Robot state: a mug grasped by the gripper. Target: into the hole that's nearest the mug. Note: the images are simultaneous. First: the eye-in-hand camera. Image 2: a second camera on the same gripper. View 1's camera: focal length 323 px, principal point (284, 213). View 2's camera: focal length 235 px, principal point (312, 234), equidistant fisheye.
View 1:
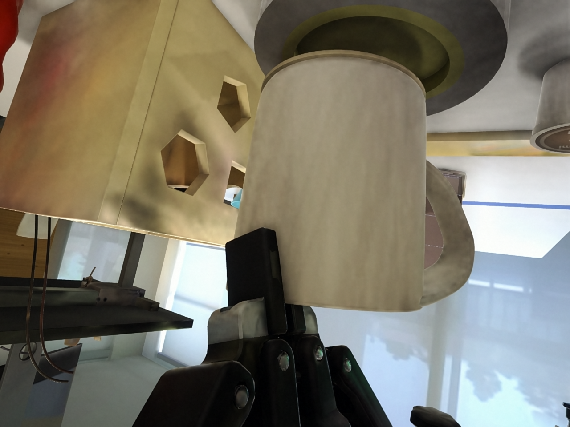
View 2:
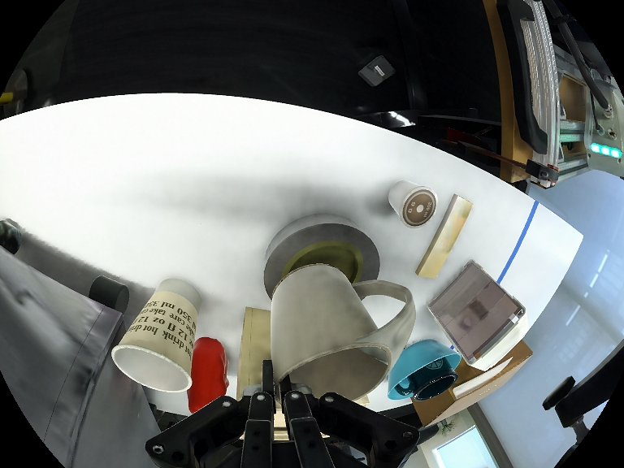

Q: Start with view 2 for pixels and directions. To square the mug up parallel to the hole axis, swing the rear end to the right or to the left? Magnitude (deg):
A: left, 1 degree
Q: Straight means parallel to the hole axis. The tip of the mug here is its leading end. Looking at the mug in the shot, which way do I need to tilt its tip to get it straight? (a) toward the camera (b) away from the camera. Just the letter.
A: a
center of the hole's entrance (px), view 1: (367, 70)
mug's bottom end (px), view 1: (340, 100)
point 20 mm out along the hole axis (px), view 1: (362, 101)
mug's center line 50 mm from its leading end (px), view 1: (330, 191)
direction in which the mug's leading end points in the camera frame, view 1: [0.13, -0.97, 0.19]
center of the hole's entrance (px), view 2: (324, 278)
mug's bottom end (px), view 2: (311, 297)
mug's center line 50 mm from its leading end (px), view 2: (321, 333)
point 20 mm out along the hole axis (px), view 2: (328, 289)
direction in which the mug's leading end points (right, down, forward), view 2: [-0.17, -0.39, 0.90]
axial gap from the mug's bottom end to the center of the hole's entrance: 0.0290 m
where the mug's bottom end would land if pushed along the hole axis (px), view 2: (307, 280)
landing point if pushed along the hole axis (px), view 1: (348, 51)
